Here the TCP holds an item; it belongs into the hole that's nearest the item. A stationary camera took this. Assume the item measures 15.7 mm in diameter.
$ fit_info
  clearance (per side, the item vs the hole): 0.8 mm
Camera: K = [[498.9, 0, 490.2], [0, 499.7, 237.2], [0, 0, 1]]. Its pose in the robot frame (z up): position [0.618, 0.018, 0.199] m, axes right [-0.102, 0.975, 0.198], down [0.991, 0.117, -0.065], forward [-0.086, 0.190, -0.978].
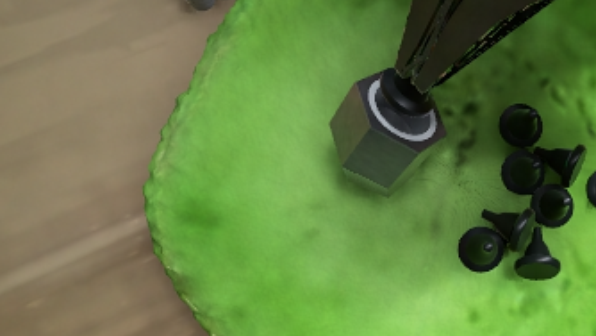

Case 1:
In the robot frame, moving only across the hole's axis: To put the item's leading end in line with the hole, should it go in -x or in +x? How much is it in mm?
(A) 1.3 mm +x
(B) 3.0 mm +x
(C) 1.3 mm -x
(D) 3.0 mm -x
A
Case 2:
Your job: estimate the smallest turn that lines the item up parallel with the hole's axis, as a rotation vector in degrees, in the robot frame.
[3, 4, -1]
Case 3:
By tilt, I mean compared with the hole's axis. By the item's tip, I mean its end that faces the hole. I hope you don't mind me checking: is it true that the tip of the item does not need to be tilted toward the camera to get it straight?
Yes
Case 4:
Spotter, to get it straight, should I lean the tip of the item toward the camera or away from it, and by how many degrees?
Away from the camera, 5°
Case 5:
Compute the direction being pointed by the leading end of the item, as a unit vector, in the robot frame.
[0.50, -0.43, -0.75]
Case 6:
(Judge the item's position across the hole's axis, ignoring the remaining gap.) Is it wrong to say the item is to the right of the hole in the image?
Yes
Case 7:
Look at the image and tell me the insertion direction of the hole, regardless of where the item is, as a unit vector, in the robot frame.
[0.44, -0.40, -0.81]
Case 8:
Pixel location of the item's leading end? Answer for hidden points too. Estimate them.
(403, 97)
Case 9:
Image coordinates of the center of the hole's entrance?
(403, 108)
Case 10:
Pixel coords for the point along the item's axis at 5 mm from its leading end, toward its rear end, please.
(413, 84)
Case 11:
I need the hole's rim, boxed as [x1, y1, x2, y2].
[374, 83, 431, 135]
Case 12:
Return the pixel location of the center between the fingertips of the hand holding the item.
(424, 66)
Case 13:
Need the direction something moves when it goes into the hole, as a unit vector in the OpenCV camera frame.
[-0.59, 0.44, 0.68]
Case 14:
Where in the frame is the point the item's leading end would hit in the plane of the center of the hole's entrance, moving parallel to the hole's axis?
(398, 103)
